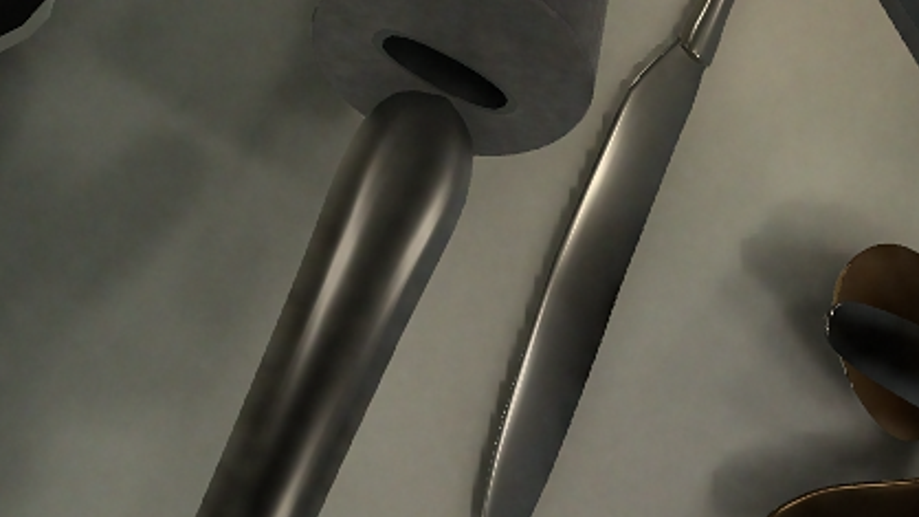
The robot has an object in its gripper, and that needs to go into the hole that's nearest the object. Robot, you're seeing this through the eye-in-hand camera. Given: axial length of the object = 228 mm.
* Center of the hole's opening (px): [445, 73]
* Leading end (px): [438, 102]
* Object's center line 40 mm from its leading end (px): [315, 391]
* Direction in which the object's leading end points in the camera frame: [0.35, -0.73, 0.59]
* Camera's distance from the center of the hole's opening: 10.0 cm
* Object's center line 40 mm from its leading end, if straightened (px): [342, 402]
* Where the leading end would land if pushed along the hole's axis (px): [443, 85]

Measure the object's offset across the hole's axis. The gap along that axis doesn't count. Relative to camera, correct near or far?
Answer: Near

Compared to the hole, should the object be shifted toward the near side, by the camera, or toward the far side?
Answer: Toward the near side, 2.7 mm.

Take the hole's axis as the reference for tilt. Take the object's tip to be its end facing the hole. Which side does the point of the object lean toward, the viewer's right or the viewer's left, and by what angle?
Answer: The viewer's right, 4.3°

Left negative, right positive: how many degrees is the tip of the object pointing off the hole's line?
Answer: 4.3°
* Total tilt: 4.3°
